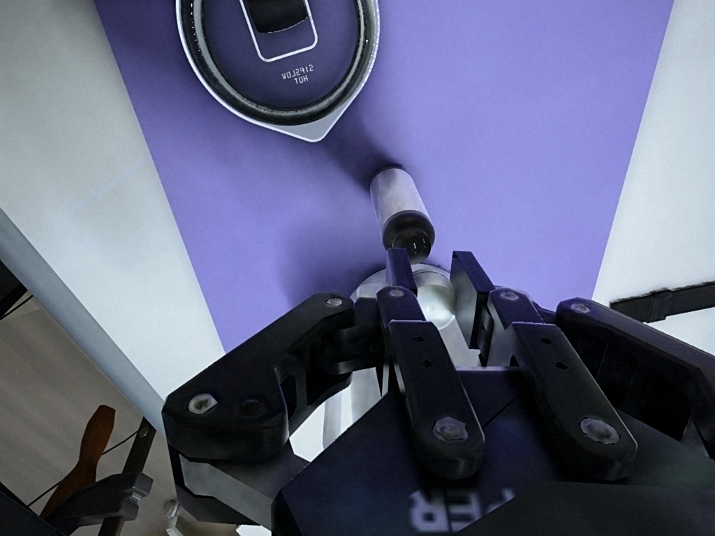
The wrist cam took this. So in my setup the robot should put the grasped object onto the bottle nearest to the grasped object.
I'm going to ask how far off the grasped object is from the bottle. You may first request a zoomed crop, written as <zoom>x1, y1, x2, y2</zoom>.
<zoom>360, 210, 510, 360</zoom>
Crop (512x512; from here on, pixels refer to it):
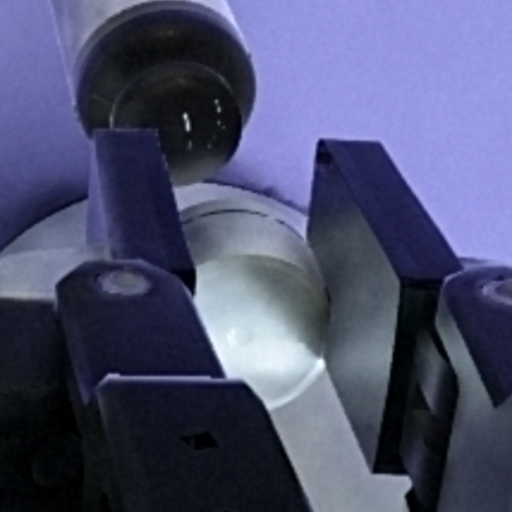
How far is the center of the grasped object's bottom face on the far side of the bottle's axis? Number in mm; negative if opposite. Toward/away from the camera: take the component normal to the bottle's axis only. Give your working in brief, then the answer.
Leading end at (222, 279), bottle at (179, 135)
Gap along the axis ≈ 20.5 mm
Pushed straight on, it lands at (191, 183)
Its miss has a component of 49.9 px to the far side
Scale that way ≈ 6.43 px/mm
Offset = 49.9 / 6.43 = 7.8 mm
So: +7.8
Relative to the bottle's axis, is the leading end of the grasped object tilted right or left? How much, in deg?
0°
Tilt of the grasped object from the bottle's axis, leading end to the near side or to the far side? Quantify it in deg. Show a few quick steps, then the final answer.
If it were straight, the grasped object would be seen about 39° from end-on
It's seen about 30° from end-on
Its rear end leans 39 - 30 = 9° to the near side, so its leading end points to the far side
So: 9° to the far side
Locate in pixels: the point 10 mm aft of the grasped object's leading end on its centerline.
(236, 322)
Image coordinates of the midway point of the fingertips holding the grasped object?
(226, 213)
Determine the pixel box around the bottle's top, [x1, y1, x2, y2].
[115, 79, 242, 187]
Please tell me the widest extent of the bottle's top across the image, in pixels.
129
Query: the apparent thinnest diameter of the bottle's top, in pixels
105
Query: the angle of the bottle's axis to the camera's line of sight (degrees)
34
